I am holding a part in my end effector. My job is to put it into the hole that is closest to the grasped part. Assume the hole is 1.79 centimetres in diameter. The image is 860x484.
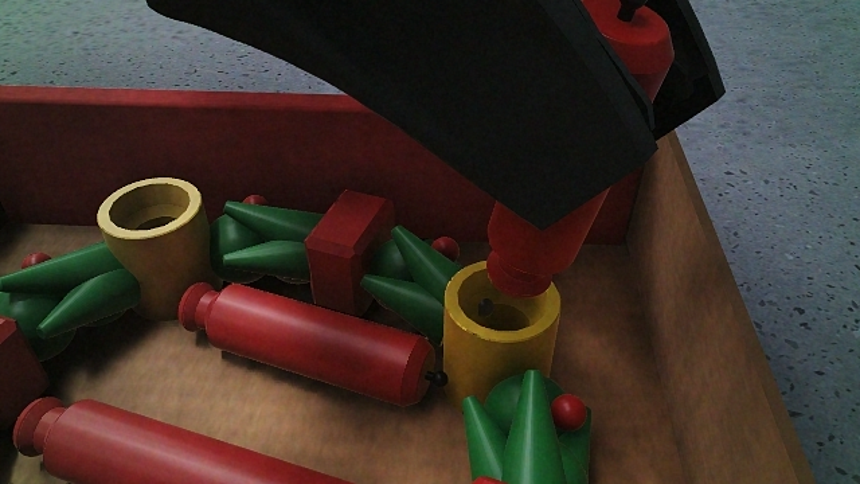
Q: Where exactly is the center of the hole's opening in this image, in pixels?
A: (502, 297)
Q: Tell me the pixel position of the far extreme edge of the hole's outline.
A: (506, 267)
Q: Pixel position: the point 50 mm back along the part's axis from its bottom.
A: (615, 38)
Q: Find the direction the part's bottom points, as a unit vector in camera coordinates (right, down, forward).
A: [-0.17, 0.67, 0.73]
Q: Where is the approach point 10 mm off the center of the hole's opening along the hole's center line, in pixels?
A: (506, 261)
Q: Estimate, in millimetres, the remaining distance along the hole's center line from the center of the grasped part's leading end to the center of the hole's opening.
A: 13.7 mm
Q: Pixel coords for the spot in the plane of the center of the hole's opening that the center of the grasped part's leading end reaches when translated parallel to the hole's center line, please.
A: (511, 327)
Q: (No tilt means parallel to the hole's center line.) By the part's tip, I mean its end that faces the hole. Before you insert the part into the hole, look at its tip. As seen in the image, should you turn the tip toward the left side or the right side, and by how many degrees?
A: The right side, 11 degrees
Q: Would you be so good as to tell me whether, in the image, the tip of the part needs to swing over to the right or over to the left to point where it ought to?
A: It needs to swing 11° over to the right.
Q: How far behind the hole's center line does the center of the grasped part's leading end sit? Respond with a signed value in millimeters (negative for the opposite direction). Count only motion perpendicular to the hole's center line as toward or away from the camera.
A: -8.0
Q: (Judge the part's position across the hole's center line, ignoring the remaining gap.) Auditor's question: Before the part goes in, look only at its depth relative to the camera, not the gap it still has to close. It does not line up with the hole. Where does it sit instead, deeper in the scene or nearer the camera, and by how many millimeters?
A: Nearer the camera, 8.0 mm
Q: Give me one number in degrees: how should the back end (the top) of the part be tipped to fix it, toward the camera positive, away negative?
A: -5°
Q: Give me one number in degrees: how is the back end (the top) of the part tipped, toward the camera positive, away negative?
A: +5°
